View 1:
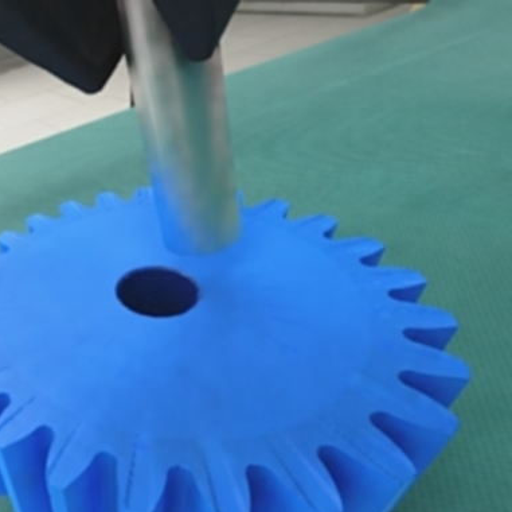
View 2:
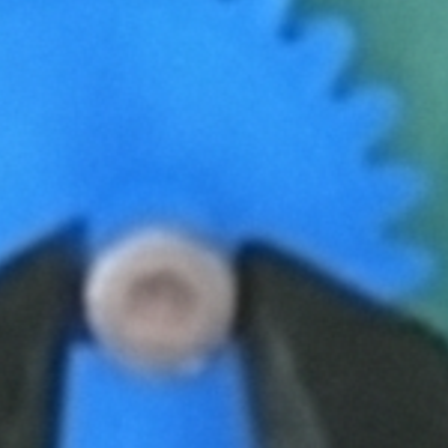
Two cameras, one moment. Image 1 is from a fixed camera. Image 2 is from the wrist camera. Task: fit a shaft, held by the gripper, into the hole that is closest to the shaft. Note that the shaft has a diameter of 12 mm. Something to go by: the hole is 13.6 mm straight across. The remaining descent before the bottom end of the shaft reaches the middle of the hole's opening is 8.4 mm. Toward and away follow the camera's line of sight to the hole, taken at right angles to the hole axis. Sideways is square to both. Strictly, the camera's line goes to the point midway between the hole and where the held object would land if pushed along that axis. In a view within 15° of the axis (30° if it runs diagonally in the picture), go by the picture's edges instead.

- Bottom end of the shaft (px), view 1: [202, 239]
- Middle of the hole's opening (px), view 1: [157, 289]
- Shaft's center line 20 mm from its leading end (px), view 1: [182, 121]
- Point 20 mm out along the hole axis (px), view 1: [163, 188]
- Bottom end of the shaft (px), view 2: [146, 225]
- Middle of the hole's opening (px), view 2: [93, 280]
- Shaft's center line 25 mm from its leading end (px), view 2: [154, 258]
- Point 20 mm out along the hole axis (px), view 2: [145, 306]
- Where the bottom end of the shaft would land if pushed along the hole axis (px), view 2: [125, 217]
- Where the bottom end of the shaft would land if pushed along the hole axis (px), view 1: [197, 278]

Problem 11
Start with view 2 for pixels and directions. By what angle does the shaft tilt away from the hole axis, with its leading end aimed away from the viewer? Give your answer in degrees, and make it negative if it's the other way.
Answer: 13.0

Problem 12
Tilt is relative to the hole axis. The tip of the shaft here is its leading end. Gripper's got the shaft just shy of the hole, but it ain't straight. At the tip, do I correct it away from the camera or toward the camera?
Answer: Toward

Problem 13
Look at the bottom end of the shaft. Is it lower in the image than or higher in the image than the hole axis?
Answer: Higher

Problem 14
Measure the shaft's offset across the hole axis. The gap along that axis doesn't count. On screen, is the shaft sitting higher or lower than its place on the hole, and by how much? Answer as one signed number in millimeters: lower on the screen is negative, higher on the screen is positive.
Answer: +8 mm

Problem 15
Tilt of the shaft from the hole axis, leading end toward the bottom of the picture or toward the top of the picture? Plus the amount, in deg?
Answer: 7.0° up

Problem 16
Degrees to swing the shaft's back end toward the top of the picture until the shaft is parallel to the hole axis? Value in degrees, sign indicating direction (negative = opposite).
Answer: 7.0

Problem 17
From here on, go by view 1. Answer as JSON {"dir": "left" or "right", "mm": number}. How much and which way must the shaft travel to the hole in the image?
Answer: {"dir": "left", "mm": 6}

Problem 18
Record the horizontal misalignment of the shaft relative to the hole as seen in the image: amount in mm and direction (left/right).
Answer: 6 mm right
